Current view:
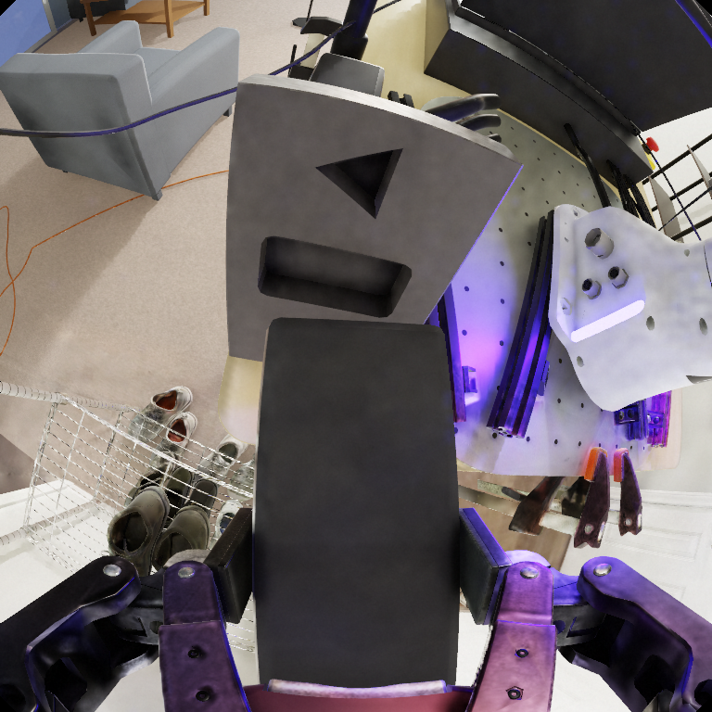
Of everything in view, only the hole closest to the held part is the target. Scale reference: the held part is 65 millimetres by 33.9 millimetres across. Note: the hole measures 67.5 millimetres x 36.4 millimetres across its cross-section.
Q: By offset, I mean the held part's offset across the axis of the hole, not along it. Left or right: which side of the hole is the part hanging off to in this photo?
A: right

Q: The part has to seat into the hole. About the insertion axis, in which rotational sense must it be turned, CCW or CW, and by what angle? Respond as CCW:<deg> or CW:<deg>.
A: CW:9

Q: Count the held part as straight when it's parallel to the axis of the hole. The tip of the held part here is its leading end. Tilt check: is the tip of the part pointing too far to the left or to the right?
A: left

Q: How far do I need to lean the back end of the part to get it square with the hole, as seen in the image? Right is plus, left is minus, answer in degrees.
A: -2°

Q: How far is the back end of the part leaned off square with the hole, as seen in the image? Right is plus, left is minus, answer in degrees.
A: 2°

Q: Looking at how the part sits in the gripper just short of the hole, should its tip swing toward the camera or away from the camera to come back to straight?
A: Its tip should swing 12° away from the camera.

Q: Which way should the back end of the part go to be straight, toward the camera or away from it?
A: Toward the camera, by 12°.
